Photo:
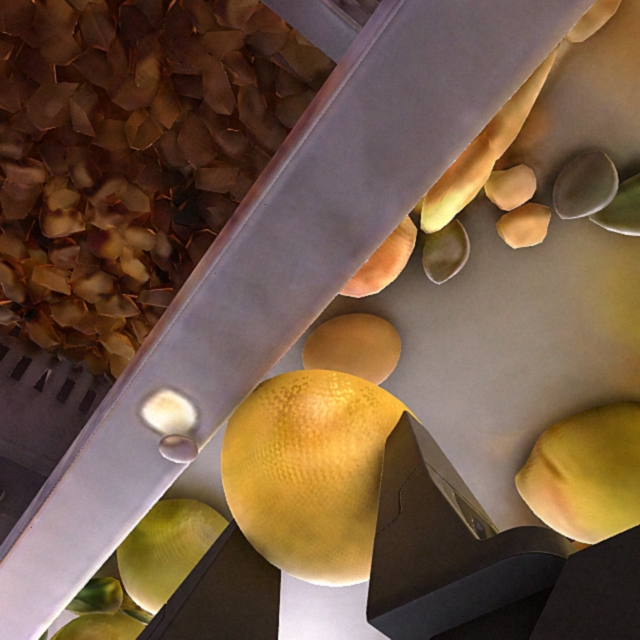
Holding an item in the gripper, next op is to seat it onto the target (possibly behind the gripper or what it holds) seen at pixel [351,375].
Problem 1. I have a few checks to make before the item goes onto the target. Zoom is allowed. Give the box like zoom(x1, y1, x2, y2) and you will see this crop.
zoom(190, 320, 500, 630)
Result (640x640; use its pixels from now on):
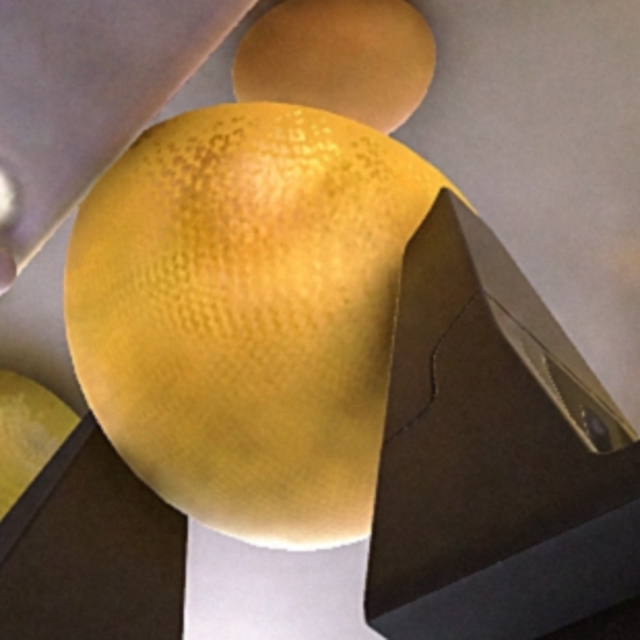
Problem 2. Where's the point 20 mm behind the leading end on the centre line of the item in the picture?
(264, 411)
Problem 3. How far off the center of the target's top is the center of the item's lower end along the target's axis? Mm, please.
35 mm
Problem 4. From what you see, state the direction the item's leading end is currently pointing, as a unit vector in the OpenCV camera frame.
[0.11, -0.46, 0.88]
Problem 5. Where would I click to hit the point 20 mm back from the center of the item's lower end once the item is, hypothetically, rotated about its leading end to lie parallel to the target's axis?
(278, 424)
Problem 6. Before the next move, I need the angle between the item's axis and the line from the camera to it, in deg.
40
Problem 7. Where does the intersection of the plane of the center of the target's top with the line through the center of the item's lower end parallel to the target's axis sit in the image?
(285, 132)
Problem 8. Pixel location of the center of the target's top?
(334, 113)
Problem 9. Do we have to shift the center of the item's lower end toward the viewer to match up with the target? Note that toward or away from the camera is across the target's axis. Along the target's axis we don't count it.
Yes
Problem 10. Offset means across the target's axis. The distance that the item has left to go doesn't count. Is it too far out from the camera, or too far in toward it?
Too far out from the camera, 4 mm.
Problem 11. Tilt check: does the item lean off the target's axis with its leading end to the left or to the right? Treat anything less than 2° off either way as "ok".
Right
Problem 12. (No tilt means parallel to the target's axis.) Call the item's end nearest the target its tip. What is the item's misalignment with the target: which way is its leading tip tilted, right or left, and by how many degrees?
Right, 5 degrees
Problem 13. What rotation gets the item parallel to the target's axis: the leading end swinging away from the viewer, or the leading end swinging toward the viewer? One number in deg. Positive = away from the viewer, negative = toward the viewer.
-6
